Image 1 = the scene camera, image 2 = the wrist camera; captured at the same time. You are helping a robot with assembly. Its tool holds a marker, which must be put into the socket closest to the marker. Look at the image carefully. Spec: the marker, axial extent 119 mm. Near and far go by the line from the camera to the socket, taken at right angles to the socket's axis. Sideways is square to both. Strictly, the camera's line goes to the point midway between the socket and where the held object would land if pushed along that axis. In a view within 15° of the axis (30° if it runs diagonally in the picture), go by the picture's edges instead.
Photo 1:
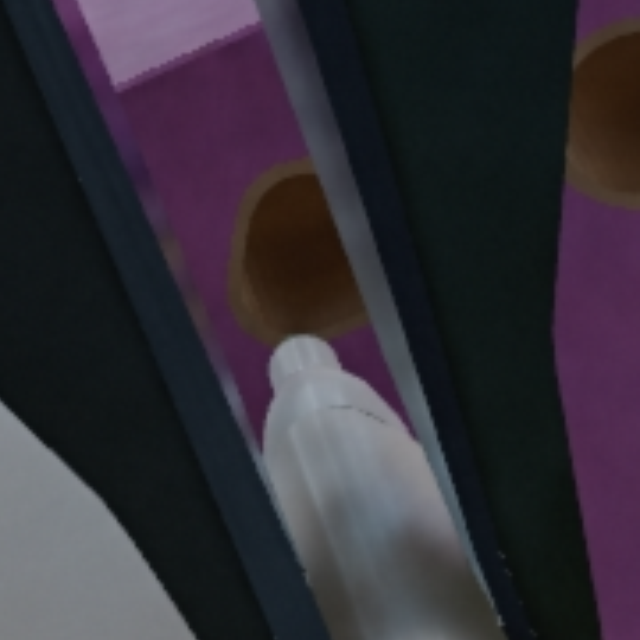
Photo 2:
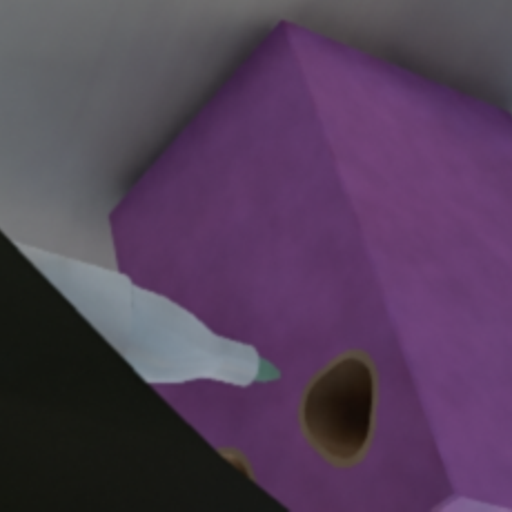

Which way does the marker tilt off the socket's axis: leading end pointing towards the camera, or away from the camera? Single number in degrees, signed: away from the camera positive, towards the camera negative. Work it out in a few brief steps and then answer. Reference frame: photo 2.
If it were straight, the marker would be seen about 52° from end-on
It's seen about 52° from end-on
Its rear end leans 52 - 52 = 0°
Final answer: 0
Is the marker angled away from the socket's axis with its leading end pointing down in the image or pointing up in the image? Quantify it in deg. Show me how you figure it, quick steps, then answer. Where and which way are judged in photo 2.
Leading end at [278, 374]
20 mm back along its center line: [145, 337]
If it were straight, that would be at [145, 337]
The difference has a component of 0.8 px down in the image
At about 8.42 px/mm, that's 0.8 / 8.42 = 0.1 mm
Its rear end leans asin(0.1 / 20) = 0° that way
Final answer: 0°
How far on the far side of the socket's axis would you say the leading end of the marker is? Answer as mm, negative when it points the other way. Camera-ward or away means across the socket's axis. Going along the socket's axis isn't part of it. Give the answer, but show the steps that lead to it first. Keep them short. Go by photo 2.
Photo 2: leading end at [278, 374], socket at [340, 407]
Photo 1: leading end at [292, 340], socket at [319, 255]
Let g be the gap along the axis, d the offset away from photo 2's camera, and s the offset downward in photo 2
s ≈ -1.9 mm
In photo 2 it looks 8.0 mm out along the axis: 0.76 g + 0.65 d = 8.0
In photo 1 it looks -4.1 mm across the axis (right is positive): 0.78 d + 0.63 s = -4.1
Solving: g = 13.7 mm, d = -3.7 mm
Final answer: -3.7
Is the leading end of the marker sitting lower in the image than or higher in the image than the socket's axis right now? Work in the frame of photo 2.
higher
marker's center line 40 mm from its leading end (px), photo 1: [383, 582]
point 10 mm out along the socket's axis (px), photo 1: [340, 308]
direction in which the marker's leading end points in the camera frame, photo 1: [-0.09, -0.35, 0.93]
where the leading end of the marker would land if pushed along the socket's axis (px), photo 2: [362, 398]
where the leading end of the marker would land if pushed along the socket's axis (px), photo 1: [265, 265]
